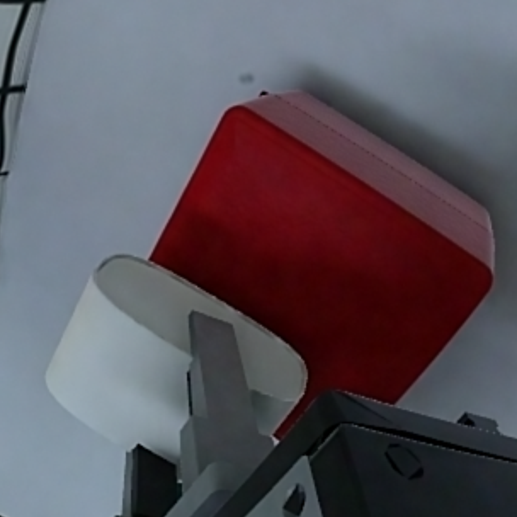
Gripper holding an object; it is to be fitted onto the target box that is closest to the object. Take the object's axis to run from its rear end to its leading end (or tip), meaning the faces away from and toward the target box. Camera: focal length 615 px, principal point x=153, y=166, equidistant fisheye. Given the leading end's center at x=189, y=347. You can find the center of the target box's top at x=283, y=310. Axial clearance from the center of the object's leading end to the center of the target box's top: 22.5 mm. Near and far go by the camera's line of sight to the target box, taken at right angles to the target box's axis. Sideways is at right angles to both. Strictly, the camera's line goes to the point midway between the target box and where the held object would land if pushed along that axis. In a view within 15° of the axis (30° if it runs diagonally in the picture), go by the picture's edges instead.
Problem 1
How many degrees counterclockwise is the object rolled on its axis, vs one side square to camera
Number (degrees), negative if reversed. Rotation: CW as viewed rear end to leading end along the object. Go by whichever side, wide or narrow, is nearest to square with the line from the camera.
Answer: -2
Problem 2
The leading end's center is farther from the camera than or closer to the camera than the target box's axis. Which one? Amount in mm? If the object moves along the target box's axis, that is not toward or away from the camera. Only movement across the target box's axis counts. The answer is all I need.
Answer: Farther, 20.9 mm
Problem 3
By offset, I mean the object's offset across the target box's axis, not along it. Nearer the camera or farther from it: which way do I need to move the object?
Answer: Nearer the camera.
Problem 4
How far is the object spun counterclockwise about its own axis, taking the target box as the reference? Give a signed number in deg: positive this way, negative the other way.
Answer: 0
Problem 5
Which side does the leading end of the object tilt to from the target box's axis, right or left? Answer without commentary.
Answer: Left
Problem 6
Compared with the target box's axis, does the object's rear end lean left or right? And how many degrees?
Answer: Right, 9°
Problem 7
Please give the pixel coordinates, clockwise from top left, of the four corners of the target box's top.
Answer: x=235, y=135, x=464, y=288, x=319, y=457, x=134, y=322
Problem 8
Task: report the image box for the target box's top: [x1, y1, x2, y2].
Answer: [134, 135, 464, 457]
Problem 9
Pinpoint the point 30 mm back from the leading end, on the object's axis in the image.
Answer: x=160, y=396
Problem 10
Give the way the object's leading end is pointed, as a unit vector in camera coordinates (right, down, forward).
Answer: [0.32, -0.22, 0.92]
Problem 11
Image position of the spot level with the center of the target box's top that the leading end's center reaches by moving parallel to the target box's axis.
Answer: x=217, y=320
